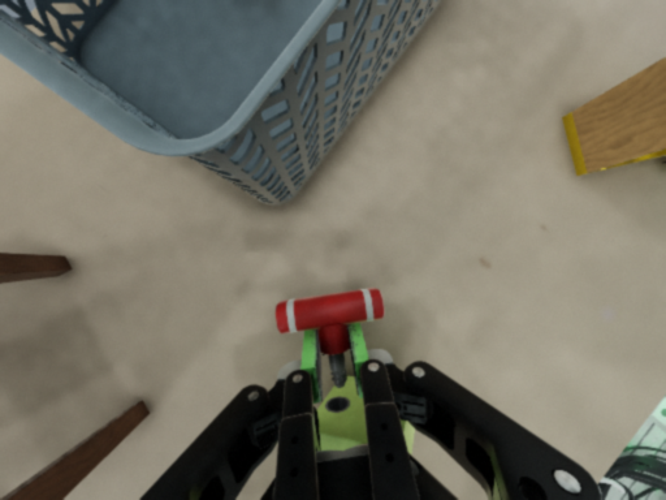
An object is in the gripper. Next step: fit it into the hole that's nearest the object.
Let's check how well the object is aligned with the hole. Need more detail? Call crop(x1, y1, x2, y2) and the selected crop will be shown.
crop(260, 300, 430, 470)
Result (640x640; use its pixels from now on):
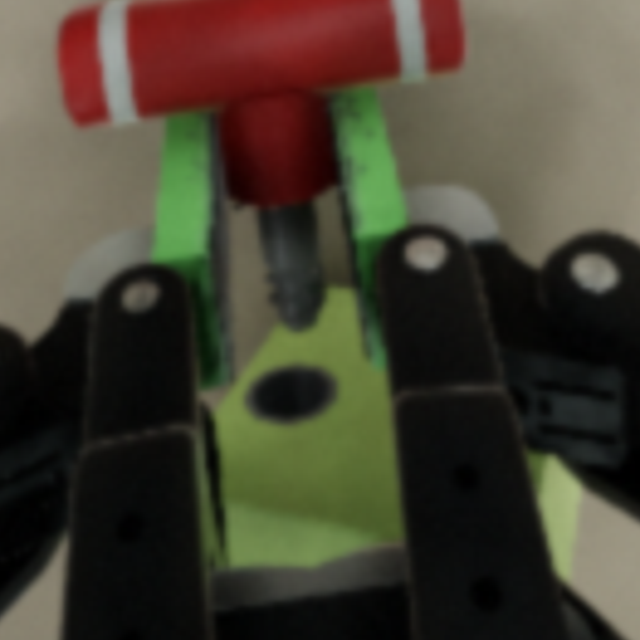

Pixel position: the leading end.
(301, 324)

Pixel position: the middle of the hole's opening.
(291, 392)

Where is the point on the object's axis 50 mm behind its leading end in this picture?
(260, 20)

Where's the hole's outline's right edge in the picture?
(329, 386)

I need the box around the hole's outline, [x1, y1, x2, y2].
[253, 368, 329, 418]

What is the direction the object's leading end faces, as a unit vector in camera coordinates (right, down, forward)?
[0.13, 0.99, -0.02]

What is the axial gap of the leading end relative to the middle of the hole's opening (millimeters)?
16.7 mm

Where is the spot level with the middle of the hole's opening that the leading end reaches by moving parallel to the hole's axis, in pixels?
(313, 426)

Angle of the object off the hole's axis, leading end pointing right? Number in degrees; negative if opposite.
1

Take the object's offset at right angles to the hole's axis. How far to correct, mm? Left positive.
3.0 mm

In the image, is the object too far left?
No

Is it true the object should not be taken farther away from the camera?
No

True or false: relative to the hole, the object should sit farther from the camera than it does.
True
